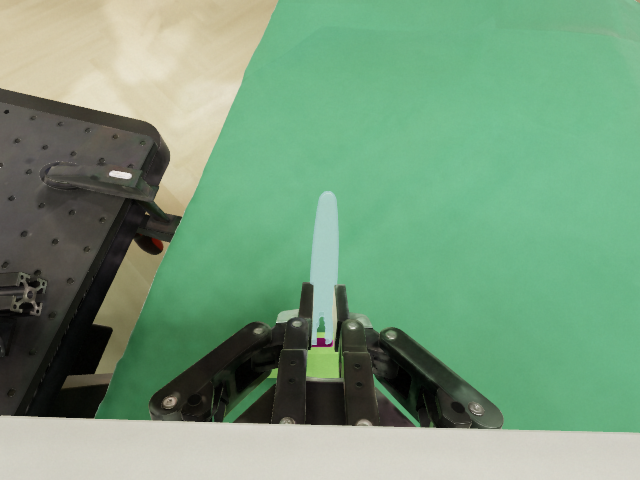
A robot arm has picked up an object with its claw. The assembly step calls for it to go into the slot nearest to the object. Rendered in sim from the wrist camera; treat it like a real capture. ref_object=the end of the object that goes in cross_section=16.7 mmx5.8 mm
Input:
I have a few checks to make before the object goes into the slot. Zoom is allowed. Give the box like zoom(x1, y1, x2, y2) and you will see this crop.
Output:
zoom(260, 280, 360, 380)
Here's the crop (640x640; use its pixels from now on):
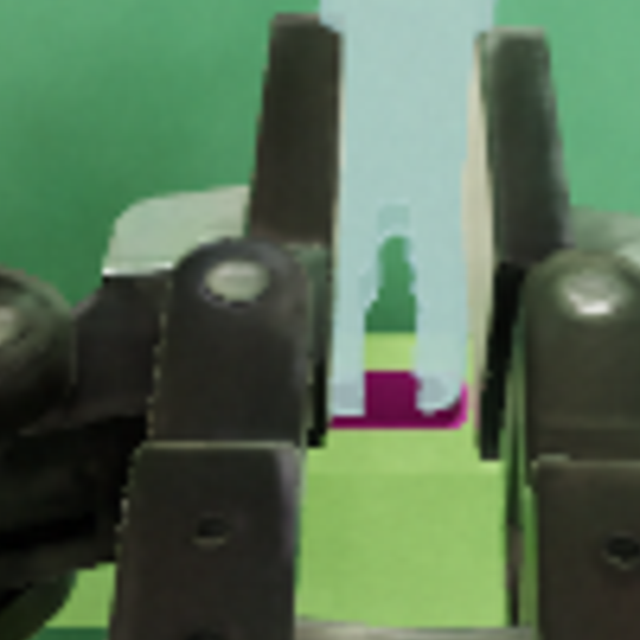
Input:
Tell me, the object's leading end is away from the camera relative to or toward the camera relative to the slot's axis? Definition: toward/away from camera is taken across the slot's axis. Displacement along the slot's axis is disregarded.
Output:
Toward
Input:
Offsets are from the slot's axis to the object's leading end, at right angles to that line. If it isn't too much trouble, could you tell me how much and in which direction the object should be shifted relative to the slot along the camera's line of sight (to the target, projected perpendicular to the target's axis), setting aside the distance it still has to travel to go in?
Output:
6.2 mm away from the camera
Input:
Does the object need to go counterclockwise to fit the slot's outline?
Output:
No
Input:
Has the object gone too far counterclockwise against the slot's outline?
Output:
Yes
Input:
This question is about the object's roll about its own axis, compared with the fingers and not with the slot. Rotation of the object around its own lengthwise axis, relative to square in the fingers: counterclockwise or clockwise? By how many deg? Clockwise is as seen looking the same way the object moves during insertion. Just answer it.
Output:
Counterclockwise, 7 degrees
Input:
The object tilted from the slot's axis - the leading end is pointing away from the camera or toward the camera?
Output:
Toward
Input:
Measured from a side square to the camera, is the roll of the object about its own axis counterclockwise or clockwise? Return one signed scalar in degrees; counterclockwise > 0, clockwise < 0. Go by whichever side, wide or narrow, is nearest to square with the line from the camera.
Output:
+9
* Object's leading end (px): (388, 392)
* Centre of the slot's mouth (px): (384, 399)
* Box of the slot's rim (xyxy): [305, 371, 463, 427]
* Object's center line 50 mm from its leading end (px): (405, 39)
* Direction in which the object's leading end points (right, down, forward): [-0.03, 0.85, 0.52]
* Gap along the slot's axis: 11.1 mm
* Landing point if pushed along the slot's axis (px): (384, 447)
